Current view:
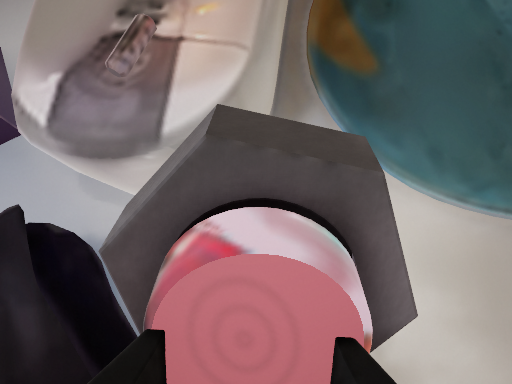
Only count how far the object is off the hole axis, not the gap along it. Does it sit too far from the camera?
No.

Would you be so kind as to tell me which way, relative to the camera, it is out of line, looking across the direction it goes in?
Toward the camera
